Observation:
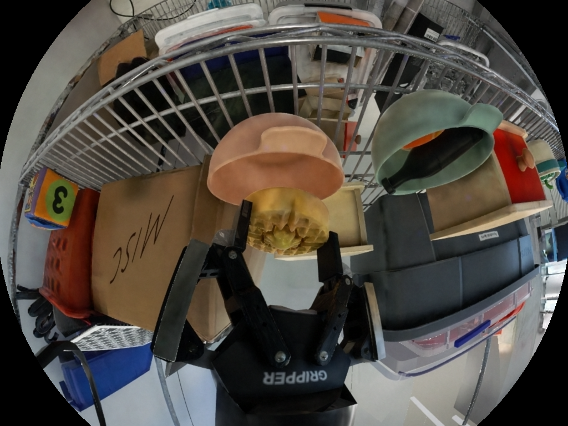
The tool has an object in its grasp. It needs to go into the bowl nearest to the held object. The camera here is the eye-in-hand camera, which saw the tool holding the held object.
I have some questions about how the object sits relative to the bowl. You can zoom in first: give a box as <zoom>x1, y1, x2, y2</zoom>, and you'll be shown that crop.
<zoom>170, 130, 420, 380</zoom>
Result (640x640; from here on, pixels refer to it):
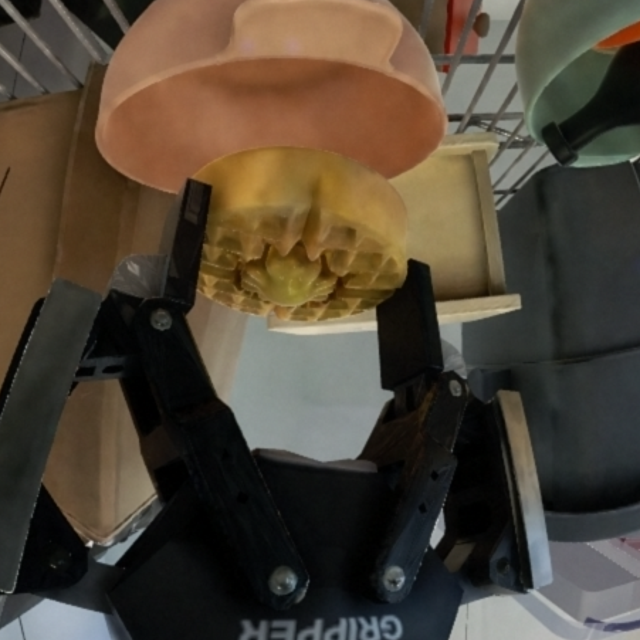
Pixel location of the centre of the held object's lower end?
(294, 217)
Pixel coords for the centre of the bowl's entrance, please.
(272, 150)
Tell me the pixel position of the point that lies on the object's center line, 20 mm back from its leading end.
(289, 270)
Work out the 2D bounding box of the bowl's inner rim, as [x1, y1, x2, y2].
[102, 60, 439, 200]
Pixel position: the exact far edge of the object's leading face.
(291, 270)
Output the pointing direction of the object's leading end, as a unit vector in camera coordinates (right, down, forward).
[0.08, -0.81, 0.58]
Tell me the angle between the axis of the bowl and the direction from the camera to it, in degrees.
67.4
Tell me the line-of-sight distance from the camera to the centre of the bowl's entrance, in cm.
17.3 cm
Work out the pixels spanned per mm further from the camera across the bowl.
1.1
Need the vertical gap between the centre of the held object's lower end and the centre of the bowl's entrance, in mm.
23.6
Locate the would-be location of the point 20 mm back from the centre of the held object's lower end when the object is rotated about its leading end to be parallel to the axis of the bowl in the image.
(297, 277)
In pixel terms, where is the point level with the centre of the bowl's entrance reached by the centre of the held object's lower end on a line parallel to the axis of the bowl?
(290, 150)
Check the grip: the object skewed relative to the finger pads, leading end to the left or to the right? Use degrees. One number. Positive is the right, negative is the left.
0.7
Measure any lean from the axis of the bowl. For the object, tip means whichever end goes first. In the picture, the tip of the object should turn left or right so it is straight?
left
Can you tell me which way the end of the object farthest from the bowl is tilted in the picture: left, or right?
Left
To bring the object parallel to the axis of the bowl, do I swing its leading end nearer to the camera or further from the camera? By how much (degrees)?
20.1° nearer
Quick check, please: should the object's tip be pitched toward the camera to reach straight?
Yes
